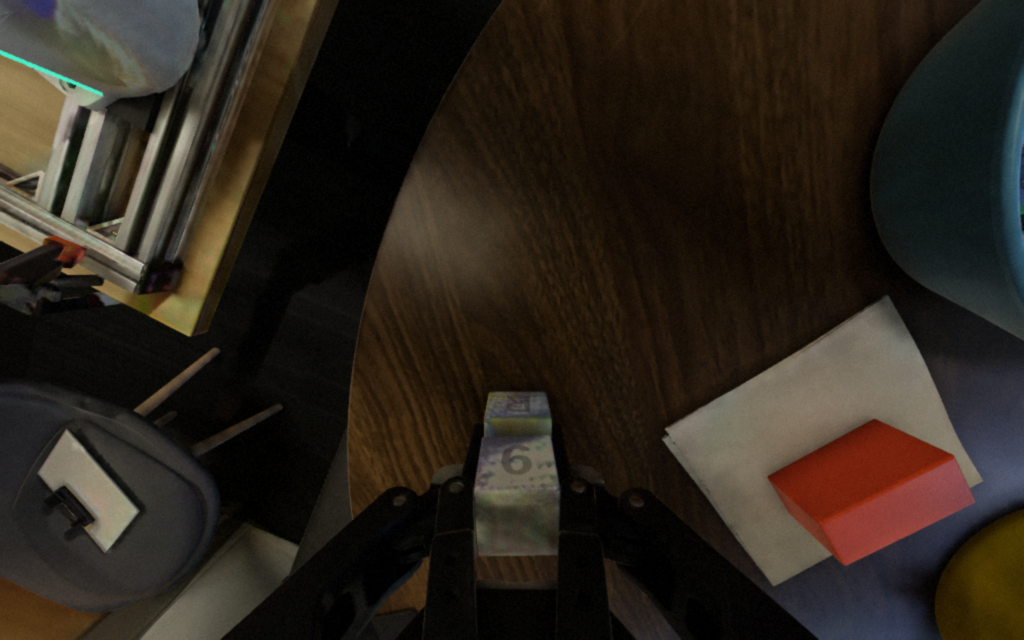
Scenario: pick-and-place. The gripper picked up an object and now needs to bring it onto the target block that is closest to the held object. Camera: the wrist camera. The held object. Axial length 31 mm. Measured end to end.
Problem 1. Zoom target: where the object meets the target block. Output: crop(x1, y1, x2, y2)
crop(410, 400, 590, 580)
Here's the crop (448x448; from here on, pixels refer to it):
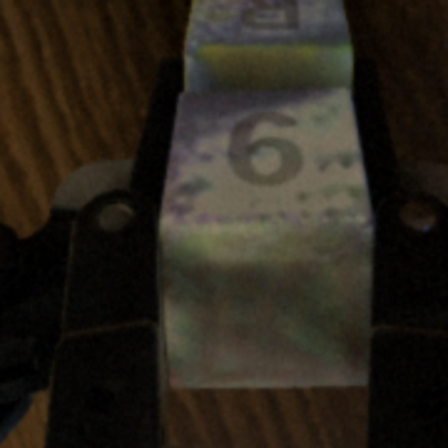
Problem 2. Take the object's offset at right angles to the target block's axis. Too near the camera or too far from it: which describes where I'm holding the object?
Too far from it.
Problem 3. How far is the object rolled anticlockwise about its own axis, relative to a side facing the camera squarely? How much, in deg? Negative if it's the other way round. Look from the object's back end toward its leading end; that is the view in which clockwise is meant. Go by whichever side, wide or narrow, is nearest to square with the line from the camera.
0.5
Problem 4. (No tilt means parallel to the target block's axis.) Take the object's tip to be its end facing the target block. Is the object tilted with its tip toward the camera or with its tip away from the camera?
It's tilted 3.6° with its tip toward the camera.
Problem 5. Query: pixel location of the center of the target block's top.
(268, 123)
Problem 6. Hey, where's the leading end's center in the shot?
(266, 159)
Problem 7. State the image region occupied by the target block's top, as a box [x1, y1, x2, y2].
[182, 47, 354, 197]
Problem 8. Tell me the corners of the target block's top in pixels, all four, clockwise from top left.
(182, 47), (354, 47), (351, 196), (186, 197)
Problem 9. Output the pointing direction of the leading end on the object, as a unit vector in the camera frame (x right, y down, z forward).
[0.01, -0.27, 0.96]
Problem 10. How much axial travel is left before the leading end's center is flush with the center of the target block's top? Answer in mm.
1.5 mm
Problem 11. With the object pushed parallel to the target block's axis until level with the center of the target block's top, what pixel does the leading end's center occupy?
(266, 154)
